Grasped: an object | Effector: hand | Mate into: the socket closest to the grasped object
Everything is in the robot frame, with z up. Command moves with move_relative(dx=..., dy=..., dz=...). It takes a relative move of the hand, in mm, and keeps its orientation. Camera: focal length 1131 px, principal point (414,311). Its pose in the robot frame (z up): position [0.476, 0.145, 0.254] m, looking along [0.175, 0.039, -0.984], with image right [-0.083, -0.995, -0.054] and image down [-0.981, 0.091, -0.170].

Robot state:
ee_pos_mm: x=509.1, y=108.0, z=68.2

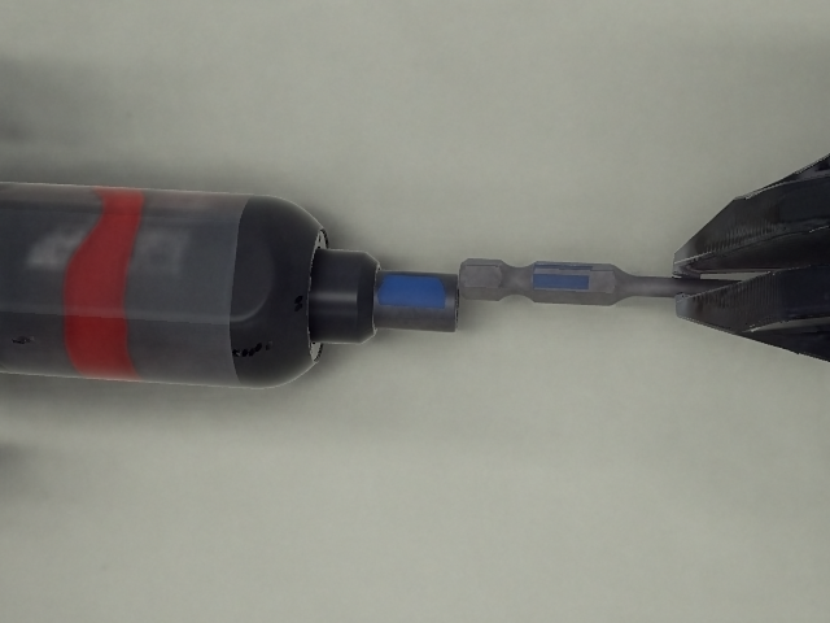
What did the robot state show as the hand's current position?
x=509.1, y=108.0, z=68.2
